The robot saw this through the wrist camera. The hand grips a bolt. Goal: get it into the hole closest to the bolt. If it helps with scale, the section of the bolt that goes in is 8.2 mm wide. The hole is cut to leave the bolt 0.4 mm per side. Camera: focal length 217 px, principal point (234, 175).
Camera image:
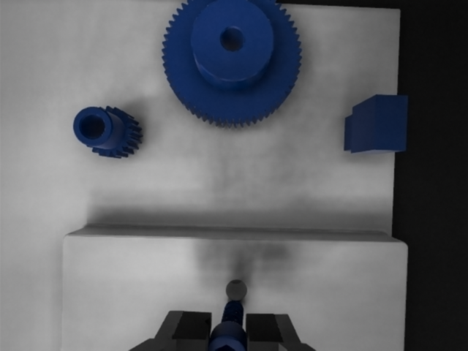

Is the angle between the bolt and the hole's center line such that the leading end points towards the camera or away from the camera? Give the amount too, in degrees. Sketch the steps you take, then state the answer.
Leading end at (234, 309)
20 mm back along its center line: (229, 340)
If it were straight, that would be at (235, 347)
The difference has a component of 6.5 px towards the camera
At about 2.95 px/mm, that's 6.5 / 2.95 = 2.2 mm
Its tail end leans asin(2.2 / 20) = 6° that way, so its leading end points away from the camera
Final answer: away, 6°

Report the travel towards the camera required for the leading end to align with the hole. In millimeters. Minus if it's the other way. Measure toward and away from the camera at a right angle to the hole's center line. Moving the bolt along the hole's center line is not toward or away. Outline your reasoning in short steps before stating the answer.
Leading end at (234, 309), hole at (236, 290)
Gap along the axis ≈ 1.4 mm
Pushed straight in, it lands at (234, 307)
Its miss has a component of 17.5 px away from the camera
Scale that way ≈ 2.29 px/mm
Offset = 17.5 / 2.29 = 7.6 mm
Final answer: 7.6

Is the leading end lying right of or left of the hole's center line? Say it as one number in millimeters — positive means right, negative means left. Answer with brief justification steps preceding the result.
Leading end at (234, 309), hole at (236, 290)
Gap along the axis ≈ 1.4 mm
Pushed straight in, it lands at (234, 307)
Its miss has a component of 3.3 px left
Scale that way ≈ 2.31 px/mm
Offset = 3.3 / 2.31 = 1.4 mm
Final answer: -1.4
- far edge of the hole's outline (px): (237, 300)
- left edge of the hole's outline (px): (226, 290)
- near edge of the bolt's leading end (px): (233, 299)
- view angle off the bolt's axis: 27°
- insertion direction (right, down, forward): [-0.02, -0.01, 1.00]
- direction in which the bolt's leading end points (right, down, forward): [0.08, 0.09, 0.99]
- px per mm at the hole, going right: 2.3
